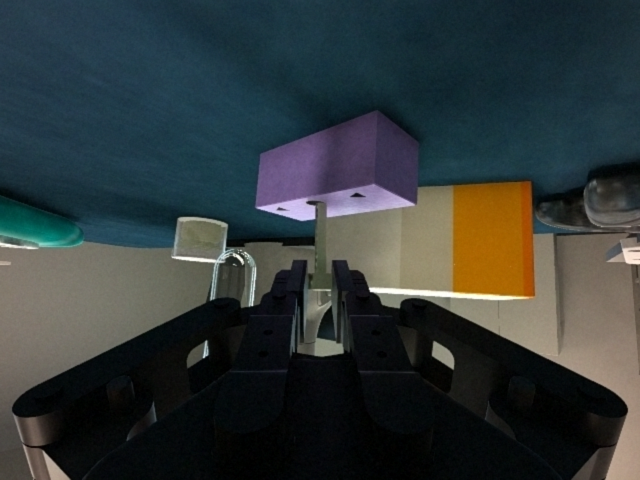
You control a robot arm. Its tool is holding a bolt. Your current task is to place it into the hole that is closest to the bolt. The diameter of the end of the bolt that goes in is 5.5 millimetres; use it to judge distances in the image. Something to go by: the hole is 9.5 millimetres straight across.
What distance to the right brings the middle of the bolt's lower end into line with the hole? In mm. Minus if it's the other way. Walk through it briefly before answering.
Leading end at (321, 203), hole at (315, 203)
Gap along the axis ≈ 0.9 mm
Pushed straight in, it lands at (321, 202)
Its miss has a component of 5.6 px to the right
Scale that way ≈ 2.02 px/mm
Offset = 5.6 / 2.02 = 2.8 mm
=> -2.8
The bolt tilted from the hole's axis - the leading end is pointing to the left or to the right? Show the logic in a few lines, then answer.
Leading end at (321, 203)
30 mm back along its center line: (320, 264)
If it were straight, that would be at (316, 265)
The difference has a component of 3.5 px to the right
At about 2.11 px/mm, that's 3.5 / 2.11 = 1.7 mm
Its rear end leans asin(1.7 / 30) = 3° that way, so its leading end points to the left
=> left
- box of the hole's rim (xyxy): [306, 200, 325, 205]
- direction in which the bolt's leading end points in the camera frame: [0.01, -0.98, 0.19]
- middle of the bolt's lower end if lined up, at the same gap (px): (315, 205)
